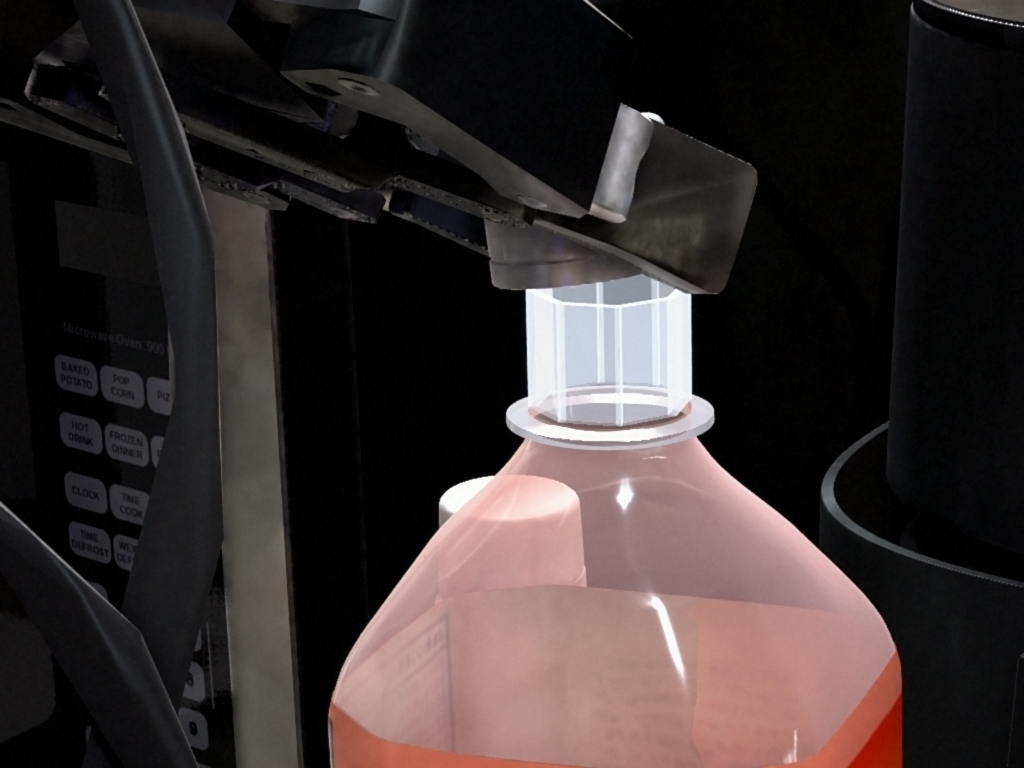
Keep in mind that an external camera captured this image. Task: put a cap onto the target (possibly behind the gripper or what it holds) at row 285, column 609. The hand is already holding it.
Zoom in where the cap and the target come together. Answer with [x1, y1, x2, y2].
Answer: [390, 80, 770, 460]
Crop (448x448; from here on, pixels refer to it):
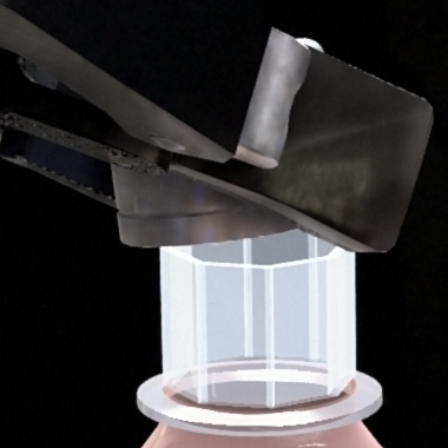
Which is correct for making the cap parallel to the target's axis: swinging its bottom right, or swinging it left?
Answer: left
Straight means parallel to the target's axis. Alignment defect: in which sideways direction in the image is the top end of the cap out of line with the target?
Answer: Left
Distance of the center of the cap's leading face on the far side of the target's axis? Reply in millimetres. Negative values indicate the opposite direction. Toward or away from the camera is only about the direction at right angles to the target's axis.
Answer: -3.0
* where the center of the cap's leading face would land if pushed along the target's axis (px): [238, 248]
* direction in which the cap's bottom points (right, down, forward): [0.17, 0.97, 0.16]
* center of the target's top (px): [258, 242]
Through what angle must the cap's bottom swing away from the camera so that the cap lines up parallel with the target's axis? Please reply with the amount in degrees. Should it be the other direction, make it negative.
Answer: 7
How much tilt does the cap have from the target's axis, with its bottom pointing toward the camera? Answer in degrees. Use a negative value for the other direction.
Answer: 7
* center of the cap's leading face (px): [238, 227]
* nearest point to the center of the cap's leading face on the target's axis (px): [258, 221]
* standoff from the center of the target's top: 3.0 mm
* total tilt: 10°
